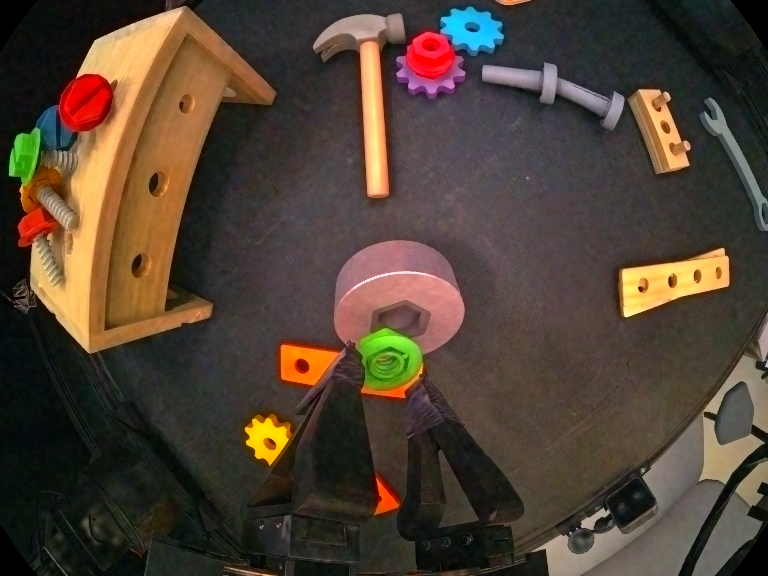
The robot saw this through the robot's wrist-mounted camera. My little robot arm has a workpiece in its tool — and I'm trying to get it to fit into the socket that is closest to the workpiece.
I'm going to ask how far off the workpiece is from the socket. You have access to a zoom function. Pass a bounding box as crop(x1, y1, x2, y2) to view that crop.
crop(300, 290, 440, 430)
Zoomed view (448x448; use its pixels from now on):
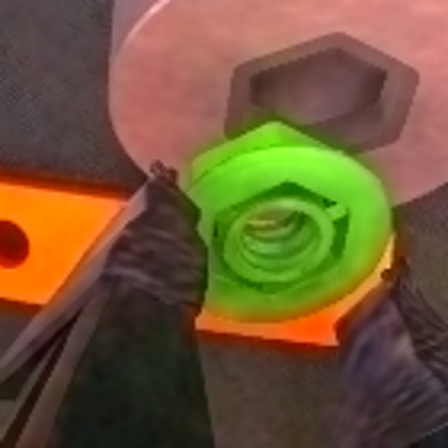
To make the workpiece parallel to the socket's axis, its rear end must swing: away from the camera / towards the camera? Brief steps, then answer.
If it were straight, the workpiece would be seen about 54° from end-on
It's seen about 39° from end-on
Its rear end leans 54 - 39 = 15° towards the camera, so its leading end points away from the camera
Answer: Away
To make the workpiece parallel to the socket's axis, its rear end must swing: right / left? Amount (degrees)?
Left, 8 degrees
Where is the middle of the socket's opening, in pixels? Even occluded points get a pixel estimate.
[320, 106]
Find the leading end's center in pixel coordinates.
[265, 192]
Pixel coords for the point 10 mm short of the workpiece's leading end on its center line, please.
[276, 233]
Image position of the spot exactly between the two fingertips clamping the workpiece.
[275, 226]
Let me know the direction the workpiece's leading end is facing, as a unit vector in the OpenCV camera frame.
[-0.17, -0.44, 0.88]
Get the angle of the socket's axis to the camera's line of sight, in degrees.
50 degrees
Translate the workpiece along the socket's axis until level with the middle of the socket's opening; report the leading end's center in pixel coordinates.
[259, 111]
